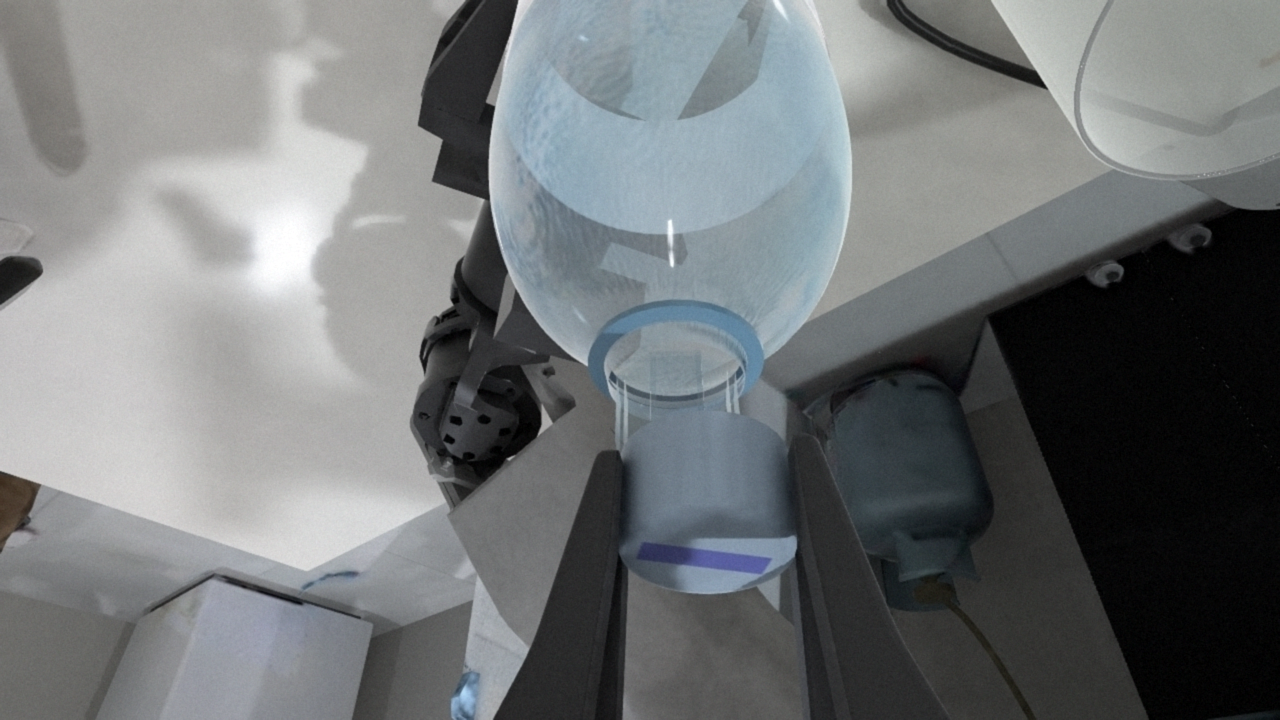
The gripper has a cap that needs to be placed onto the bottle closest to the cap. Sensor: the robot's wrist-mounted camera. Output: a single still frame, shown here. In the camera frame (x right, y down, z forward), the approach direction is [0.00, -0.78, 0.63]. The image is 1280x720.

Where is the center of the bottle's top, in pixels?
[678, 452]
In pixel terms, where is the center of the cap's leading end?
[703, 463]
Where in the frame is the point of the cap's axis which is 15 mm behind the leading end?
[706, 543]
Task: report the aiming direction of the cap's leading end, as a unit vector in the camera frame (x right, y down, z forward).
[0.03, -0.73, 0.68]
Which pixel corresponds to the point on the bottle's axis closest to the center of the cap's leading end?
[679, 462]
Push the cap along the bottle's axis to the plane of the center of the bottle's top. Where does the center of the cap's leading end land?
[703, 453]
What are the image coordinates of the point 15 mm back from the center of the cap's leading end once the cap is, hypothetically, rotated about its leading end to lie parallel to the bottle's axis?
[709, 546]
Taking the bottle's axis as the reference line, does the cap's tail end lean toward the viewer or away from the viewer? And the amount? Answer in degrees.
Toward, 4.1°
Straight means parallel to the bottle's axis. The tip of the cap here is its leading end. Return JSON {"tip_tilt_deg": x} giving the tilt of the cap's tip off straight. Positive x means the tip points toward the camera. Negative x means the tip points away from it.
{"tip_tilt_deg": -4.1}
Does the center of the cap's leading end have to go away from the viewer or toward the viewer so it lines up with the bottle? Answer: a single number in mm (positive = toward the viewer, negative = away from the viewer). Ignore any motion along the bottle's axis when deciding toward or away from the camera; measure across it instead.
0.7
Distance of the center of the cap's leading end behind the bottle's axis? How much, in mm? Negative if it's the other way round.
0.7
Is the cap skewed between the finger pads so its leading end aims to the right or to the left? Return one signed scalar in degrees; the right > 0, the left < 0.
-0.4
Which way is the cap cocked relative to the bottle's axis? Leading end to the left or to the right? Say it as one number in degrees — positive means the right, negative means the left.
1.3
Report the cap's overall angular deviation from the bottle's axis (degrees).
4.3°
